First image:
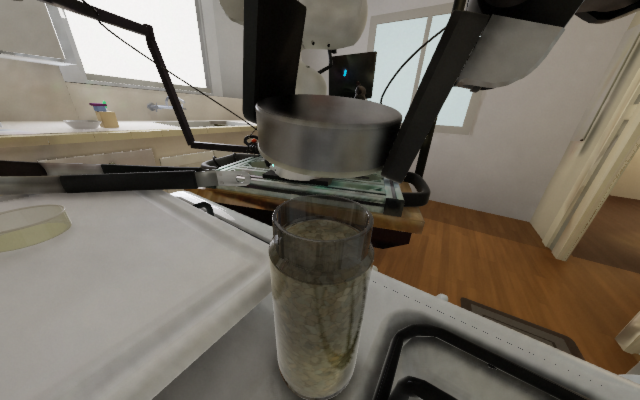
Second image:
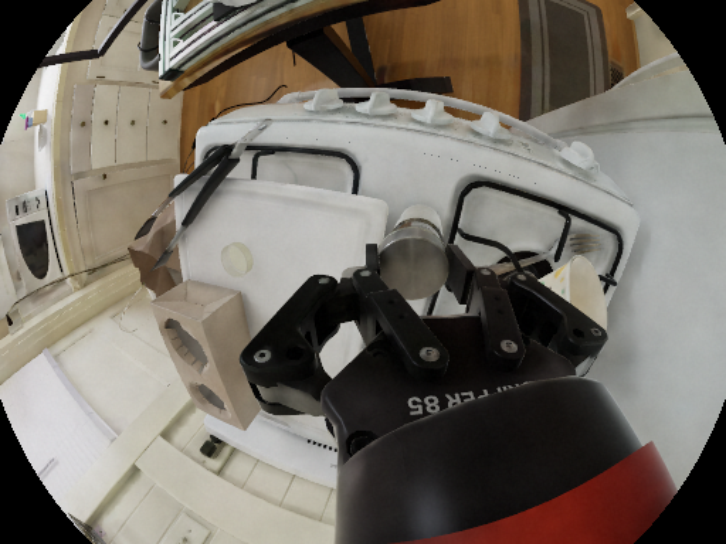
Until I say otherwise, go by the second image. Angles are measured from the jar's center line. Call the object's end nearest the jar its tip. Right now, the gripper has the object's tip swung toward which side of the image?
Left
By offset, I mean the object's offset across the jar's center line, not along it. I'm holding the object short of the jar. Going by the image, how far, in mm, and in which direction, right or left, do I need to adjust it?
1.2 mm, right
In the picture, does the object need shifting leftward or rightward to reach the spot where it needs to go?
It needs shifting rightward.
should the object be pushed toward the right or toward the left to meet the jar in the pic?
toward the right
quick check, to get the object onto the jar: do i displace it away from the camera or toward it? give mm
away from the camera, 2.0 mm
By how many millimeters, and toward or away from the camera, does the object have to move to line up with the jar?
2.0 mm away from the camera.
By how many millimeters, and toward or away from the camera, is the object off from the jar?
2.0 mm toward the camera.
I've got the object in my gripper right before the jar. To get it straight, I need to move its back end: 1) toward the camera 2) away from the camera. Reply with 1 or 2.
1
